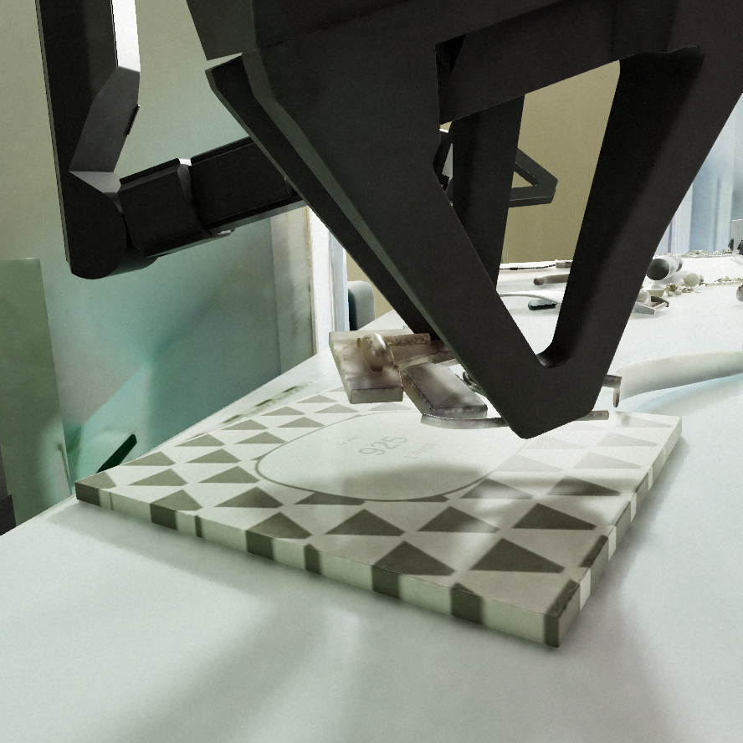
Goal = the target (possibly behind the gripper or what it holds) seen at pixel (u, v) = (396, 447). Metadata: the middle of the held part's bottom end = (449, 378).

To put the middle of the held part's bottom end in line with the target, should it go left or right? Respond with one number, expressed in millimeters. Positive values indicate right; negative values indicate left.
-11.5

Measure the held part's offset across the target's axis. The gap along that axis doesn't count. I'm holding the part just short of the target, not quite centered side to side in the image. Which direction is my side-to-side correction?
Leftward.

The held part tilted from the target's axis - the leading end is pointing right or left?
Left

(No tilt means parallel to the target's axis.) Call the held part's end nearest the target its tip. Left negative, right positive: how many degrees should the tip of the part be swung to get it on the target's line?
7°

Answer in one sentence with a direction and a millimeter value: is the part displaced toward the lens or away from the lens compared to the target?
It is displaced 6.2 mm away from the lens.

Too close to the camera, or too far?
Too far.

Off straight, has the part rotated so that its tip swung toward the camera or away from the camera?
Away from the camera

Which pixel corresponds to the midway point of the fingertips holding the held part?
(500, 378)

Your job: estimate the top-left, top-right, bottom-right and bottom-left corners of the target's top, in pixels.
(64, 481), (337, 384), (692, 416), (558, 619)

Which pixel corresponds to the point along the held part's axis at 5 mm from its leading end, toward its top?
(451, 356)

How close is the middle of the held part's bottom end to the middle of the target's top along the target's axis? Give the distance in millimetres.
12.9 mm

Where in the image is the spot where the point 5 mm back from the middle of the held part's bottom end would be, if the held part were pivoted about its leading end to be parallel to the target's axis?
(448, 355)

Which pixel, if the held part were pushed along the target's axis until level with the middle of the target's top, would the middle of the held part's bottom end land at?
(450, 437)

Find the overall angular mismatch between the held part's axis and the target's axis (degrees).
14 degrees
